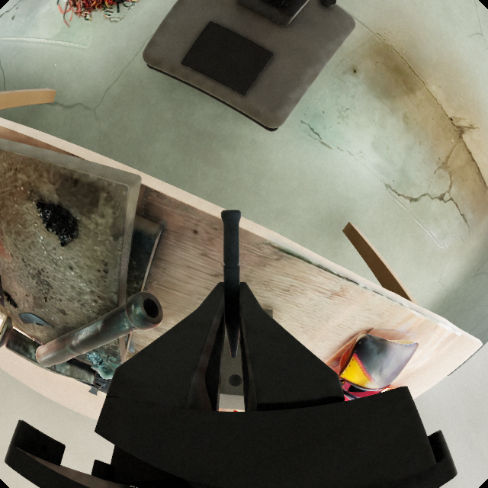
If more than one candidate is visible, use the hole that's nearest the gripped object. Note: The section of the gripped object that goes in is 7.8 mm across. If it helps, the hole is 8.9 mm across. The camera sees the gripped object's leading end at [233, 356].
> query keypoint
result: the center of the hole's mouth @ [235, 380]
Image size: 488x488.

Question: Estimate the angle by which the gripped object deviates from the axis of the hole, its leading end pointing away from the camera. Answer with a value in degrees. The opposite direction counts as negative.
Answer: -21

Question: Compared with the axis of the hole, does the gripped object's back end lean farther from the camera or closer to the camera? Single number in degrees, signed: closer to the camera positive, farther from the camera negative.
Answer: -21
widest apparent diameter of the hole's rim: 14 px
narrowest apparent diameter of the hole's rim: 12 px
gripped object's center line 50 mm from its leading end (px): [231, 270]
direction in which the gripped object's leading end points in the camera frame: [0.00, 0.98, 0.18]
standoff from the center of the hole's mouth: 32.9 mm
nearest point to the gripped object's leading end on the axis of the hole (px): [233, 356]
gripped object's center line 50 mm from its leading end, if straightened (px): [230, 291]
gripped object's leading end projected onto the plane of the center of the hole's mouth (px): [235, 380]
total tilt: 21°
